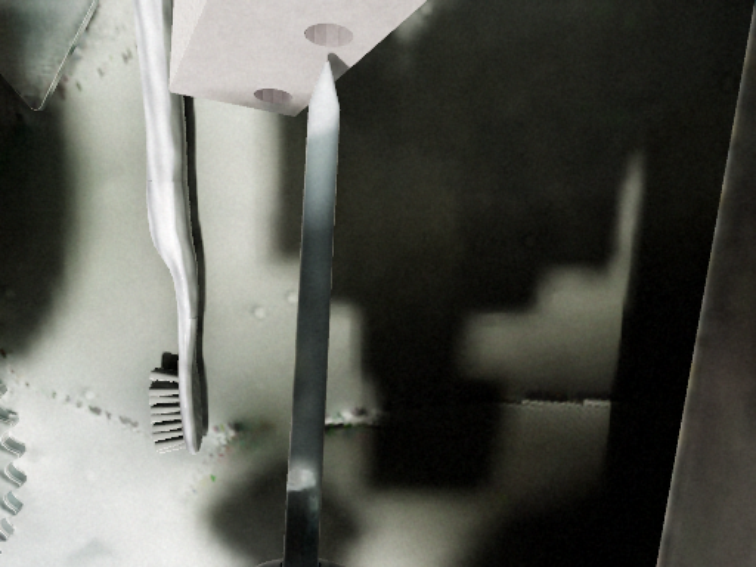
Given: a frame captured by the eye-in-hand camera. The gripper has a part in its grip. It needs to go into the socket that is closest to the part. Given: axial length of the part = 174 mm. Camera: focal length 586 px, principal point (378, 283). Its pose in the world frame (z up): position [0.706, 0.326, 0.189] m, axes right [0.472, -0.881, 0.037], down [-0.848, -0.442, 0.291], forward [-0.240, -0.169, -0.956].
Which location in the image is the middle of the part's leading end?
(326, 63)
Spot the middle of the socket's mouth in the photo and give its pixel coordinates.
(329, 35)
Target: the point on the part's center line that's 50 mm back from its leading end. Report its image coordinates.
(313, 361)
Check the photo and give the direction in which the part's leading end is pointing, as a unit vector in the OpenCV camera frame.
[0.03, -0.98, 0.18]
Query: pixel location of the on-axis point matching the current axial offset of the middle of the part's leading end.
(328, 54)
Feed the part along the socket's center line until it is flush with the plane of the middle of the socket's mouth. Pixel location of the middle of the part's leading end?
(327, 45)
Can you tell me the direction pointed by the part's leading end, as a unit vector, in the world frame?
[0.80, 0.38, -0.46]
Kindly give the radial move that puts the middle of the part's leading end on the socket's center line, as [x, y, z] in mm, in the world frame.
[1.3, 0.2, 3.3]
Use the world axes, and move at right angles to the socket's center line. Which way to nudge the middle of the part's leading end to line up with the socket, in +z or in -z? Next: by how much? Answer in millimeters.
+z, 3.3 mm
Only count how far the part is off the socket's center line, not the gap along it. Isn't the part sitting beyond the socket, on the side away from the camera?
Yes
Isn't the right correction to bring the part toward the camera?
Yes
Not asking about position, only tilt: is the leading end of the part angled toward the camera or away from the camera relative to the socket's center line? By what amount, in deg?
Away, 7°
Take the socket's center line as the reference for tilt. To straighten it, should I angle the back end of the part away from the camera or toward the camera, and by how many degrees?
Away from the camera, 7 degrees
